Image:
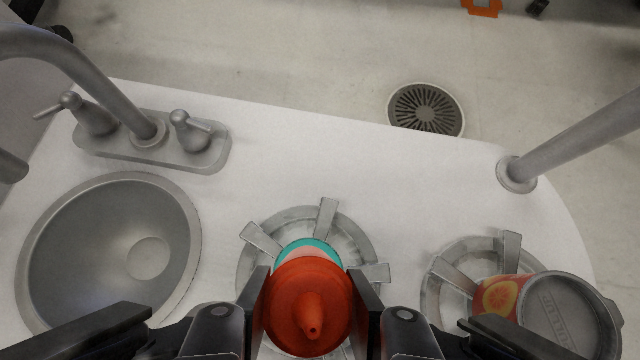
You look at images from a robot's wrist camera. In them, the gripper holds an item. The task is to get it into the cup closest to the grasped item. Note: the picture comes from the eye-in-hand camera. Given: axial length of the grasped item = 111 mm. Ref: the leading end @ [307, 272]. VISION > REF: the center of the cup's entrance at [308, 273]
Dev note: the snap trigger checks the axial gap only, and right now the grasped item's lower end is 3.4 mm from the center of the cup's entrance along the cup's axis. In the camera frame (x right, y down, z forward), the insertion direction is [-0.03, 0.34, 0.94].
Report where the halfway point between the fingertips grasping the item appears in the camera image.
[308, 292]
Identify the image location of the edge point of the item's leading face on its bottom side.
[306, 300]
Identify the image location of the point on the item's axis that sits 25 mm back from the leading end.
[307, 278]
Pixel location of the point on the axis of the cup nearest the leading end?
[308, 273]
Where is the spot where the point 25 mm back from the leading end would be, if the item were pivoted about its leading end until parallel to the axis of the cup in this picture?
[306, 270]
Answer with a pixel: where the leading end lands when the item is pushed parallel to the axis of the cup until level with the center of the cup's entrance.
[307, 272]
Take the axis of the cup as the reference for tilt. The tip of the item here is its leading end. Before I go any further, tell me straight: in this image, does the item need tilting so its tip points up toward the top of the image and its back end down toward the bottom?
No
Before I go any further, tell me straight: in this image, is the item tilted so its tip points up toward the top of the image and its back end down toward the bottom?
Yes
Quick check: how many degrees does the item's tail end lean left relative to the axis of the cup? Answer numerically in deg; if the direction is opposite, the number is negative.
-1.0
